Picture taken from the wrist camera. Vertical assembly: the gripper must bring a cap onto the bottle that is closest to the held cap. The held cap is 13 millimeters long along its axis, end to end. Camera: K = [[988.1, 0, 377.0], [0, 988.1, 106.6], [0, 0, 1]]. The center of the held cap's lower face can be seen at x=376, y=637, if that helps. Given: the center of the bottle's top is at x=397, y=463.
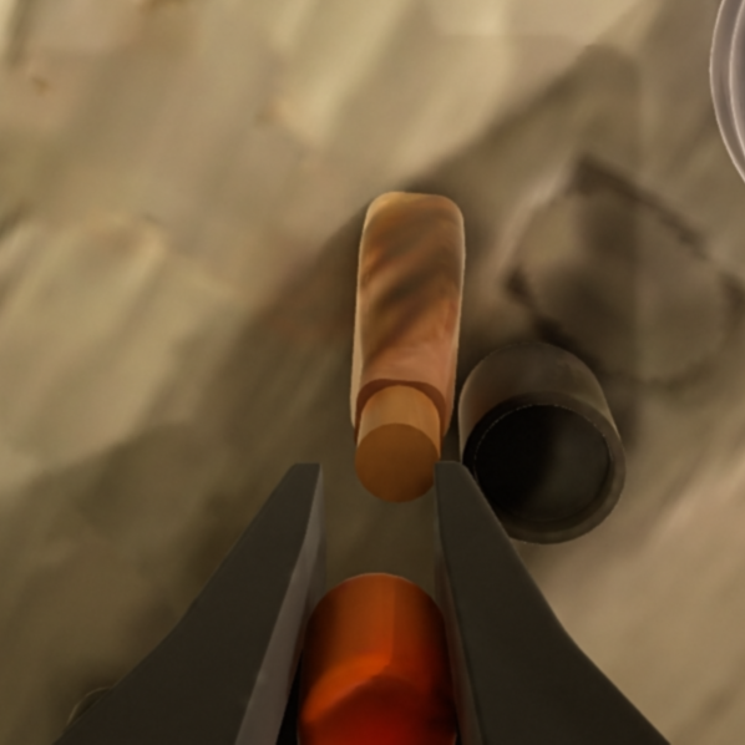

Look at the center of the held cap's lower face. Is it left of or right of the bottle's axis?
Left

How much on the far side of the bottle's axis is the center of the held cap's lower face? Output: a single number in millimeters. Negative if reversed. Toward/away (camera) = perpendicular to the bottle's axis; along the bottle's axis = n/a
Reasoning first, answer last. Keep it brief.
Leading end at x=376, y=637, bottle at x=397, y=463
Gap along the axis ≈ 22.3 mm
Pushed straight on, it lands at x=388, y=498
Its miss has a component of 35.6 px farther from the camera
Scale that way ≈ 8.5 px/mm
Offset = 35.6 / 8.5 = 4.2 mm
So: 4.2

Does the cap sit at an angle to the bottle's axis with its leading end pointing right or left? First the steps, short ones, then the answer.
Leading end at x=376, y=637
10 mm back along its center line: x=376, y=712
If it were straight, that would be at x=369, y=726
The difference has a component of 6.3 px right
At about 12.99 px/mm, that's 6.3 / 12.99 = 0.5 mm
Its back end leans asin(0.5 / 10) = 3° that way, so its leading end points left
So: Left

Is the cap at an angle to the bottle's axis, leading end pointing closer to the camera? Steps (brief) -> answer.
Leading end at x=376, y=637
10 mm back along its center line: x=376, y=712
If it were straight, that would be at x=369, y=726
The difference has a component of 14.2 px closer to the camera
At about 11.53 px/mm, that's 14.2 / 11.53 = 1.2 mm
Its back end leans asin(1.2 / 10) = 7° that way, so its leading end points farther from the camera
So: No
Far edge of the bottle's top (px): x=393, y=502
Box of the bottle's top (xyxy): [354, 422, 439, 502]
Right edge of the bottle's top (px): x=440, y=467
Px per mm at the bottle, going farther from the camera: 8.6
